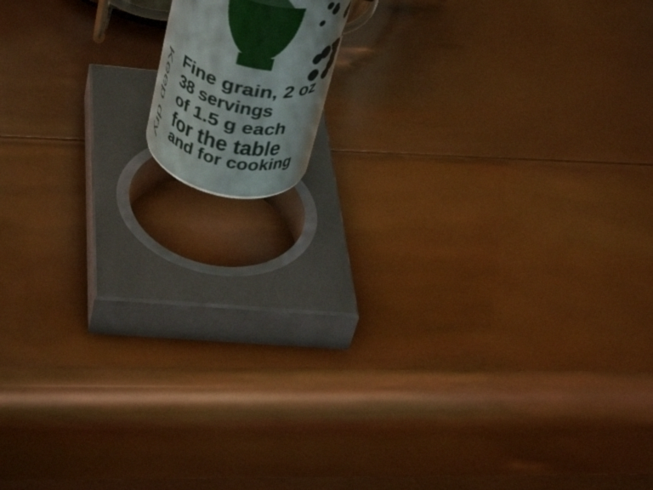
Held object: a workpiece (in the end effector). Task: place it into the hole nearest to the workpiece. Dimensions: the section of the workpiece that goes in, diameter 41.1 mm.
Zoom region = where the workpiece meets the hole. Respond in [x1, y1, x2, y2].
[50, 0, 420, 370]
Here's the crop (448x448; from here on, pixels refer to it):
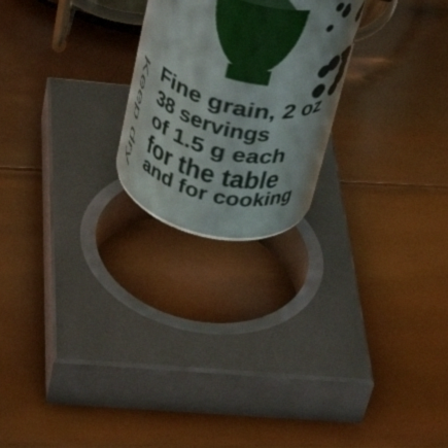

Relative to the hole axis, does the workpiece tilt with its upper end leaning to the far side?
yes

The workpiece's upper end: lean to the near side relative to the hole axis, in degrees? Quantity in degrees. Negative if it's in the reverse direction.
-5.5

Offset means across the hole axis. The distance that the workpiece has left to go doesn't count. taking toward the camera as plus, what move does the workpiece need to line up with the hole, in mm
+5.0 mm

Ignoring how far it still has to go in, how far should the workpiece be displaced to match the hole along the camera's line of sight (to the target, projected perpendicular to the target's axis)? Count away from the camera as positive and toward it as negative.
-5.0 mm
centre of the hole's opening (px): (203, 246)
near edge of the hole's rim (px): (186, 319)
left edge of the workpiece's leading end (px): (116, 159)
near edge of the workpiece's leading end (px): (200, 239)
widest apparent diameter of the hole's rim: 216 px
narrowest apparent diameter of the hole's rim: 143 px
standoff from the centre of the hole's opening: 13.5 mm
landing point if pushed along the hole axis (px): (202, 230)
